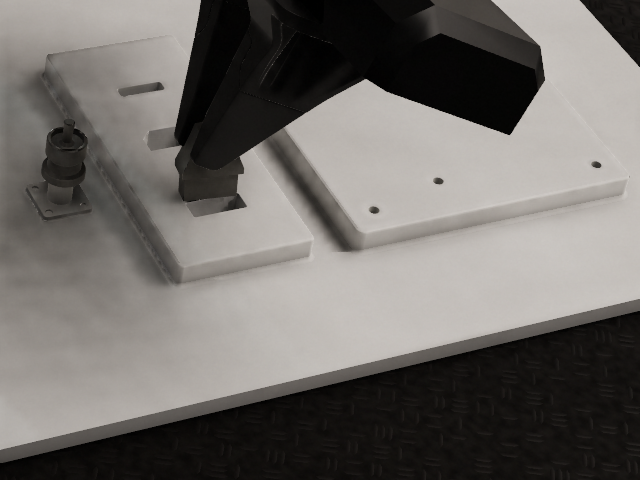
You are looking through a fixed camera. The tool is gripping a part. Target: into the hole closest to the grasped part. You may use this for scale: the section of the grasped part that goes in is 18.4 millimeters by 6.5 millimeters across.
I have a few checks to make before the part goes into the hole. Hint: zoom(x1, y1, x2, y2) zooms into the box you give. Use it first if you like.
zoom(160, 140, 300, 280)
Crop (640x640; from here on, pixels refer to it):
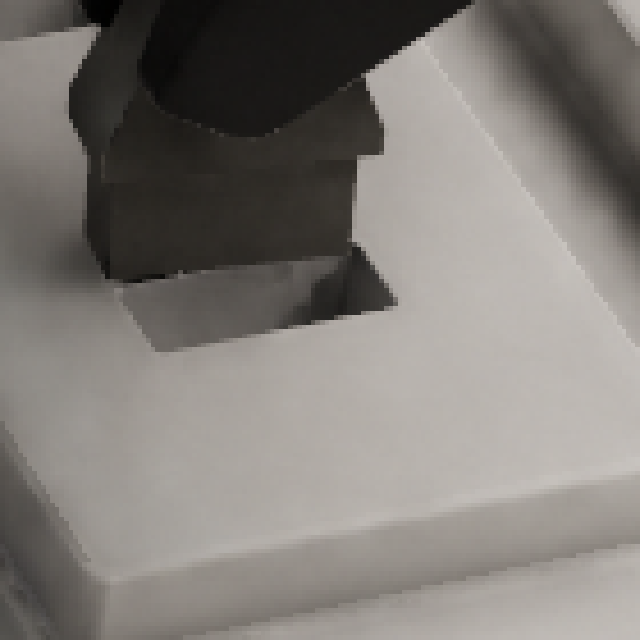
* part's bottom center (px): (217, 242)
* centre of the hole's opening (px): (257, 296)
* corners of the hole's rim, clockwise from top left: (114, 287), (356, 240), (400, 305), (157, 353)
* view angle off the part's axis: 56°
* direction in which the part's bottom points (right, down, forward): [-0.09, 0.82, 0.57]
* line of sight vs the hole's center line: 50°
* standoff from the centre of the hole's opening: 1.1 mm
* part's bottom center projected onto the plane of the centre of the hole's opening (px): (215, 254)
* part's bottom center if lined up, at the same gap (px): (259, 285)
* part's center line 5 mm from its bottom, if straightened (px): (226, 190)
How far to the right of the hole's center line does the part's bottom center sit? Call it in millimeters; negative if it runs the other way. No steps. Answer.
-3.6
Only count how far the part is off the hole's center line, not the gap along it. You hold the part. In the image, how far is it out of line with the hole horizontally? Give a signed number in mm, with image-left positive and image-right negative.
+3.6 mm
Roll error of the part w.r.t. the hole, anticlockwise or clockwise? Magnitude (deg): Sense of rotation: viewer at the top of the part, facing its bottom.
clockwise, 10°
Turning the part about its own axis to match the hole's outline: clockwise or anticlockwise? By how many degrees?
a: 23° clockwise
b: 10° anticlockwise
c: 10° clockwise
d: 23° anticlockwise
b
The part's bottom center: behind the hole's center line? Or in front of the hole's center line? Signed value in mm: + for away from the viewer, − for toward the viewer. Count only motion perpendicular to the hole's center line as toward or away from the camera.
3.9
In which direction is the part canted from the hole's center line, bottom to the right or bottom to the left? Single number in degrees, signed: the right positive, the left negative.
5
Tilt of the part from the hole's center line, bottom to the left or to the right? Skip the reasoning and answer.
right
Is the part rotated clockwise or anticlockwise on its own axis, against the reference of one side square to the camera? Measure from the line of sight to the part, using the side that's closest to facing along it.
anticlockwise
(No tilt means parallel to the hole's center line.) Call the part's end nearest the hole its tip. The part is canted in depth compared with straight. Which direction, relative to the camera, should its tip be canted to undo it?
Away from the camera
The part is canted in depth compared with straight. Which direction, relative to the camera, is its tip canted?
Toward the camera
